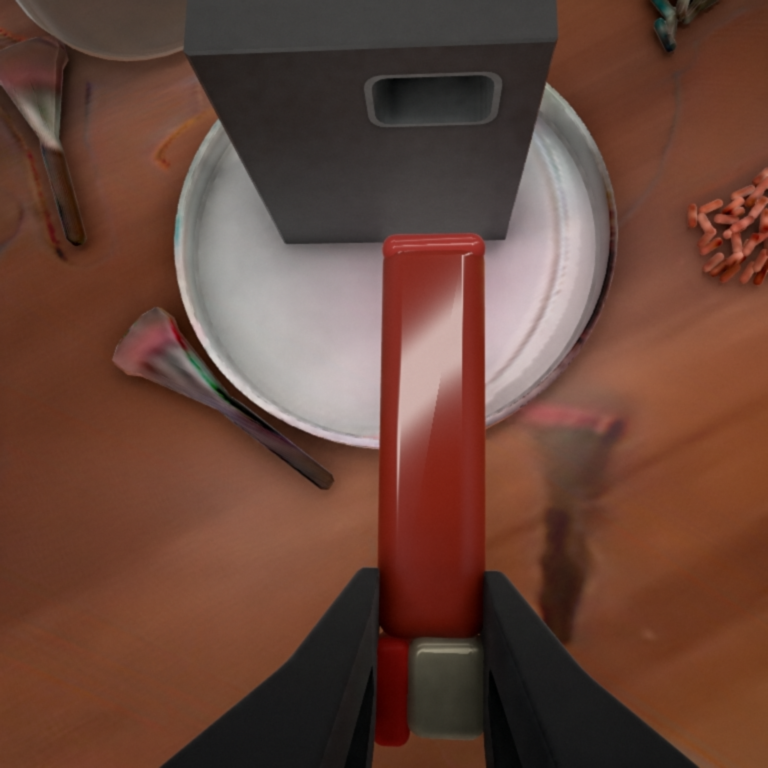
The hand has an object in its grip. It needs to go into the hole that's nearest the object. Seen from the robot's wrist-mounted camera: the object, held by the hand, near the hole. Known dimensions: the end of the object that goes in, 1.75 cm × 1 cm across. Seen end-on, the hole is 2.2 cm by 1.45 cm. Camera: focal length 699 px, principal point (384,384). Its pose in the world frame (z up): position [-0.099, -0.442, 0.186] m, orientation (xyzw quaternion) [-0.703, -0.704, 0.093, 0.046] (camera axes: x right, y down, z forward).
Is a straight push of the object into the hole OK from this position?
Not yet. Swing the object's tail end 3.1° closer to the camera, pivoting on its leading end. Shift the object 2.4 mm farther from the camera. Then slide it straight in.

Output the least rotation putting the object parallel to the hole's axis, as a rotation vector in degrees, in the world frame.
[0, -3, 1]

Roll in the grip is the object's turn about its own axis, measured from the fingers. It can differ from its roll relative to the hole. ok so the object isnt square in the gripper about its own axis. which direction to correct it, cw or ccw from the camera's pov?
cw

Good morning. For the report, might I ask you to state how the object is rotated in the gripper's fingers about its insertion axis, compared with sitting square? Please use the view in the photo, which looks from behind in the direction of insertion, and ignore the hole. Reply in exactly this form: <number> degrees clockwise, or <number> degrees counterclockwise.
2.1 degrees counterclockwise

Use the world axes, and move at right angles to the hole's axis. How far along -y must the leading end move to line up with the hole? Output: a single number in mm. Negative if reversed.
0.0
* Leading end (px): (433,240)
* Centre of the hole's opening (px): (432,101)
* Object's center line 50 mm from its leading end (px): (431,533)
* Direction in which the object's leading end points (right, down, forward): [0.02, -0.99, 0.14]
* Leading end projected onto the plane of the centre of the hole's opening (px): (432,93)
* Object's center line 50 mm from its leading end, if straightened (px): (435,534)
